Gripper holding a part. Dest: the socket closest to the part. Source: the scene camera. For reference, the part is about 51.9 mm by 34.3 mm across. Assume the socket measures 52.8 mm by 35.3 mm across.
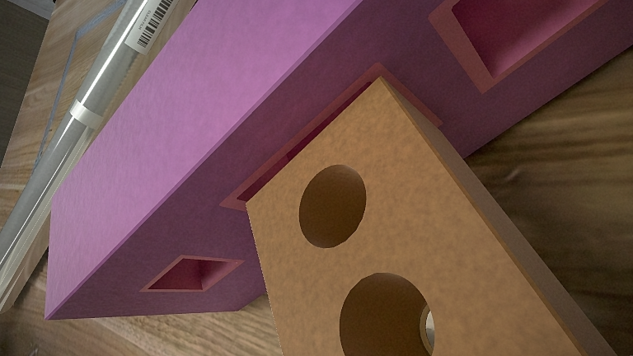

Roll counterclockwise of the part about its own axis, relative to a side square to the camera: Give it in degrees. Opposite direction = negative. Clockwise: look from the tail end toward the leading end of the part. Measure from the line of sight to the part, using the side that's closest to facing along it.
23
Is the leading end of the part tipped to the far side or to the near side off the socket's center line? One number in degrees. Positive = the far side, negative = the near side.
6
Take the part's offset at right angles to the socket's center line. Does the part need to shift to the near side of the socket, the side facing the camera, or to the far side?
far
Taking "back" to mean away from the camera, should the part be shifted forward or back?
back
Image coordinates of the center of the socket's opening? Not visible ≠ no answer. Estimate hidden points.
(333,163)
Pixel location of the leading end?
(344,166)
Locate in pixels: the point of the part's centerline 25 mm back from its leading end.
(378,236)
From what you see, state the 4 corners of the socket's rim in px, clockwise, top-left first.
(235,199), (369,80), (427,128), (309,217)
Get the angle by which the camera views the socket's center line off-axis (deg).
57
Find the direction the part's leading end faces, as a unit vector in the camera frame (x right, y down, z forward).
[-0.31, -0.73, 0.61]
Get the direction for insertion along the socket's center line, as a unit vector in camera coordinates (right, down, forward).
[-0.33, -0.79, 0.52]
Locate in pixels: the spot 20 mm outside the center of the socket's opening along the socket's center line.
(358,217)
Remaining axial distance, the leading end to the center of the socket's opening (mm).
4.6 mm
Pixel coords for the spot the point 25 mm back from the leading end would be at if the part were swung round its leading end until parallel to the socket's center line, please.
(379,240)
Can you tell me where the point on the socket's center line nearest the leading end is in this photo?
(338,174)
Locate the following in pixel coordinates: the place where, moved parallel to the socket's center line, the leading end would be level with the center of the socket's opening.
(338,154)
